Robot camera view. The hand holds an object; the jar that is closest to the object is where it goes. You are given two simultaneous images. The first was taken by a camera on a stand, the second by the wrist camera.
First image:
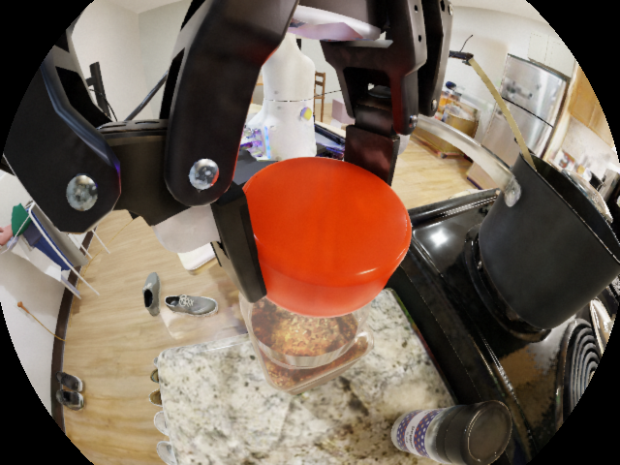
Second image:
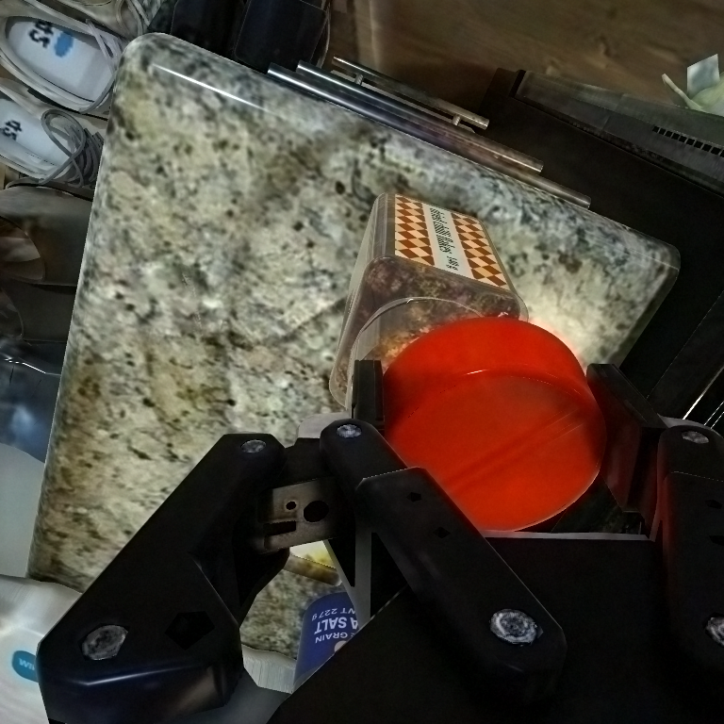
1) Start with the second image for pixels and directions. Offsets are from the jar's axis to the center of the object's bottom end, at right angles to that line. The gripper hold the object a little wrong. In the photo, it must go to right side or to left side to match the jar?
Left side

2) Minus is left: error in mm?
13.4 mm

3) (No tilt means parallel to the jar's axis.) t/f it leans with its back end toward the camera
false

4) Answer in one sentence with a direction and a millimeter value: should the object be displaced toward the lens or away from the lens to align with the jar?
It should be displaced 4.1 mm away from the lens.

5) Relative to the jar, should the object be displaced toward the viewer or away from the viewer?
Away from the viewer

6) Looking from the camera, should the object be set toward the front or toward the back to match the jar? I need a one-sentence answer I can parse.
It should be set toward the back.
